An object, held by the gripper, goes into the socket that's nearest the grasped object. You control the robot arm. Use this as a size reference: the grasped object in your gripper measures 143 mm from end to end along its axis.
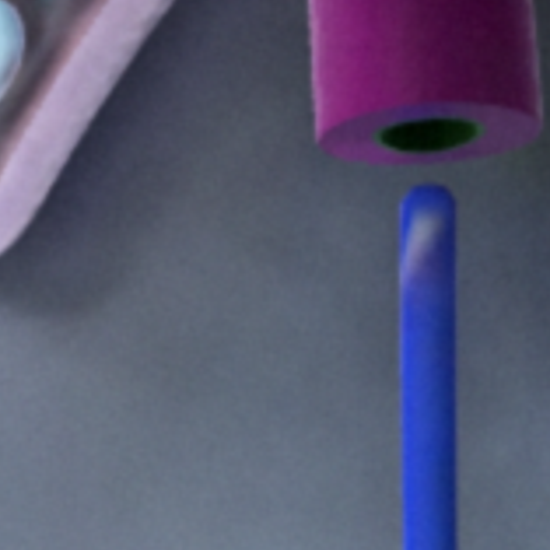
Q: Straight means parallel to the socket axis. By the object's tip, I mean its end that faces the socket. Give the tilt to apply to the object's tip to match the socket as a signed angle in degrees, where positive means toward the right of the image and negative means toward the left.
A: -3.6°

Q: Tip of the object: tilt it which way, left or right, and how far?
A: 3.6° to the left

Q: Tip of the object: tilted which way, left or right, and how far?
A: 3.6° to the right

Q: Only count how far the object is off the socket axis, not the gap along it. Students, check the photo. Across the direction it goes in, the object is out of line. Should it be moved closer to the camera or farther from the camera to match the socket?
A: Closer
